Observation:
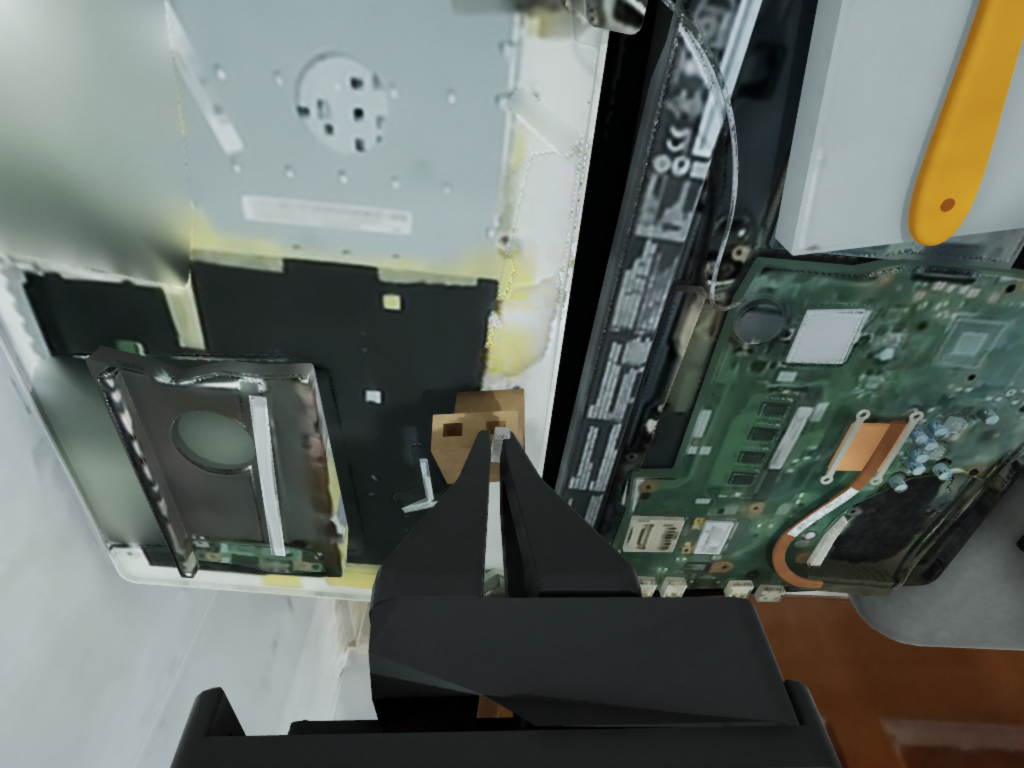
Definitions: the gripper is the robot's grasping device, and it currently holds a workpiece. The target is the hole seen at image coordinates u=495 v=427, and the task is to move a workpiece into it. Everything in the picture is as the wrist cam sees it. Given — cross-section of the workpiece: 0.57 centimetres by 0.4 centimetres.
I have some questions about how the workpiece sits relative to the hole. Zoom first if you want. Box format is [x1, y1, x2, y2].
[430, 410, 570, 550]
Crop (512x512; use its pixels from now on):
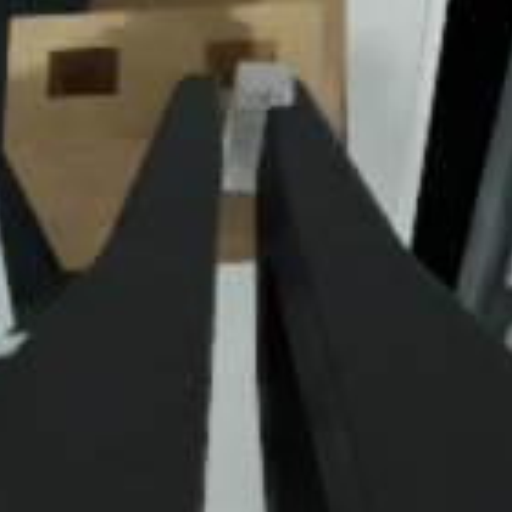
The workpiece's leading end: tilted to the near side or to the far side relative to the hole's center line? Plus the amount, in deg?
far side, 7°
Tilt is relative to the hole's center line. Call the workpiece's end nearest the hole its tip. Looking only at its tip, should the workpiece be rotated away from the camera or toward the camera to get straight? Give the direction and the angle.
Toward the camera, 7°
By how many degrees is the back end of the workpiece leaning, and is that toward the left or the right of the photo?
8°, toward the right.
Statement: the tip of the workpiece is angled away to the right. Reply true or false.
false
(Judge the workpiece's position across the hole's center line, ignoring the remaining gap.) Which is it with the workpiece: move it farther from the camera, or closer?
Move it farther from the camera, 13.3 mm.
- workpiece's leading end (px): [253, 170]
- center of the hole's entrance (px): [240, 64]
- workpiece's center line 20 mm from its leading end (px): [266, 91]
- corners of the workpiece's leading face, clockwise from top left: [221, 147], [285, 150], [285, 193], [220, 190]
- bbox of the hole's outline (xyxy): [204, 38, 276, 90]
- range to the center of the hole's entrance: 20.6 cm
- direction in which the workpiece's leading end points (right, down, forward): [-0.07, 0.43, 0.90]
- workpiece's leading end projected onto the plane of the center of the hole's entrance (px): [259, 194]
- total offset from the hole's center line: 13.4 mm
